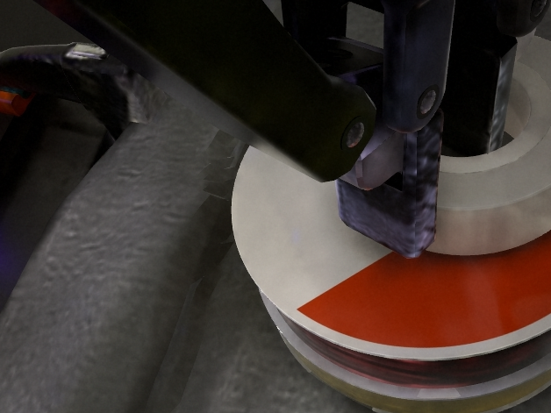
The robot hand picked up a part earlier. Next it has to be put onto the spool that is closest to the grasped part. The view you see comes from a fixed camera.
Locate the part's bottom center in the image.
[464, 163]
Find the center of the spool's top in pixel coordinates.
[414, 179]
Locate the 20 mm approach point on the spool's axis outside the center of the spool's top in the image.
[412, 126]
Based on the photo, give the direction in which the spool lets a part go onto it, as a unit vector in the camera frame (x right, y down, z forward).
[0.29, 0.53, 0.80]
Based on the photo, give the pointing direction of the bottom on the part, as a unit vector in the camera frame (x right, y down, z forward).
[0.31, 0.52, 0.80]
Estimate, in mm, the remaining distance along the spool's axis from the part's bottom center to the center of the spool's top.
3 mm
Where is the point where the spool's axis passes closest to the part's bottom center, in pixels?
[414, 172]
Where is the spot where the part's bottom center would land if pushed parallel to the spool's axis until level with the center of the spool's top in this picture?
[464, 170]
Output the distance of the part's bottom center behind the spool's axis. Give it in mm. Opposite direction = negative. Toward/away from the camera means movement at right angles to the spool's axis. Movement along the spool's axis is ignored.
2
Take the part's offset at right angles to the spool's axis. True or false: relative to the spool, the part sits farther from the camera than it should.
True
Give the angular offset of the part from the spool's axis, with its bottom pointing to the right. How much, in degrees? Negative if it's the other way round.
1
